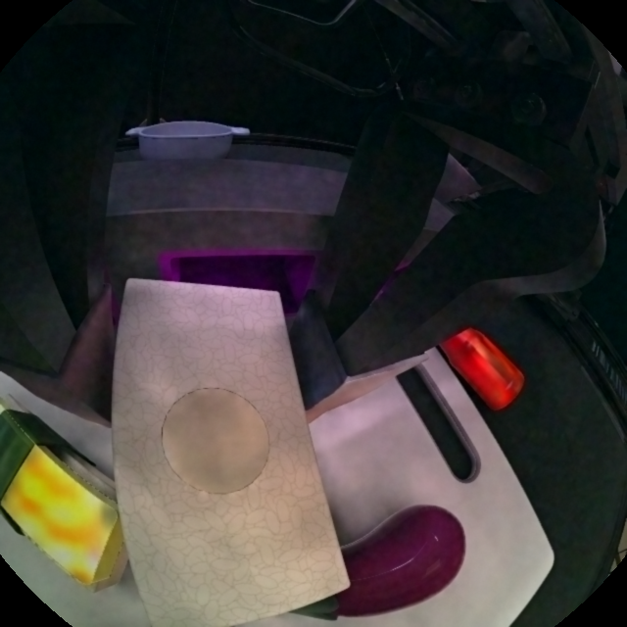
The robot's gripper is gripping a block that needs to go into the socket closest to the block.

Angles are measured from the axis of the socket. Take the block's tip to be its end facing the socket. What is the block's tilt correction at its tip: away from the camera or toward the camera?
The tip needs 8° away from the camera.
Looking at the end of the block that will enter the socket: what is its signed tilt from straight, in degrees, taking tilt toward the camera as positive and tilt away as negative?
8°
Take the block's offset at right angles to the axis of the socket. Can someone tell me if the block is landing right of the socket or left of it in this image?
It's landing left of it.
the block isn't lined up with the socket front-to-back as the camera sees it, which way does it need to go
back, away from the camera
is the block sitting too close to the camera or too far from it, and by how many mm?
too close to the camera, 3.8 mm
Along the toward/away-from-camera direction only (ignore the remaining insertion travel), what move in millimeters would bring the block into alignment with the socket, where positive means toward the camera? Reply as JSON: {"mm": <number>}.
{"mm": -3.8}
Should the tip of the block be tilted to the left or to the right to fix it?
The tip should be tilted to the left.
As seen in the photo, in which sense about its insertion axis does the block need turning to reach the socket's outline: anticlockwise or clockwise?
anticlockwise
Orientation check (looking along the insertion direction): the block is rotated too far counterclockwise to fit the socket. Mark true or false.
False
